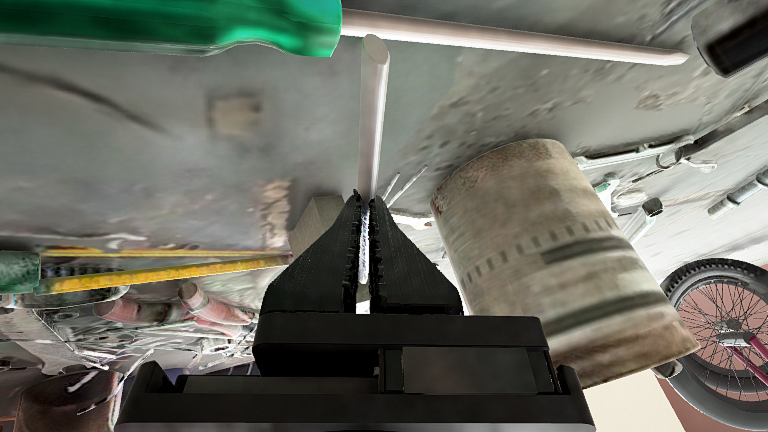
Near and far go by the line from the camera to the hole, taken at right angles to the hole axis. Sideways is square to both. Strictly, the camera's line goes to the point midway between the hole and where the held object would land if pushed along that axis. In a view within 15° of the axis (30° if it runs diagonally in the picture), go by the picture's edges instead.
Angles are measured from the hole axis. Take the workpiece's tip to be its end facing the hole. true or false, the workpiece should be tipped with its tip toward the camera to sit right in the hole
true
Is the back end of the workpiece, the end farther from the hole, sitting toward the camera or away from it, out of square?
Toward the camera
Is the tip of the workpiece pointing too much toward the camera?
No
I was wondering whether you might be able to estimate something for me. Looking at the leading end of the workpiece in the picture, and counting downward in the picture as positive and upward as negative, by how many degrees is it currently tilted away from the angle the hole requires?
+15°
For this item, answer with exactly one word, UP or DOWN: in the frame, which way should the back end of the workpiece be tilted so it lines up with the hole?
DOWN
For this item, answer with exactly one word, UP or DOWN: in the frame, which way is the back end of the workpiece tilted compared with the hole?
UP
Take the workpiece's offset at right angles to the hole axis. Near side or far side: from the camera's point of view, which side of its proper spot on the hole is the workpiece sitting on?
Near side
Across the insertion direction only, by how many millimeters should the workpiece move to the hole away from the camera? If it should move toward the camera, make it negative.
+1.5 mm
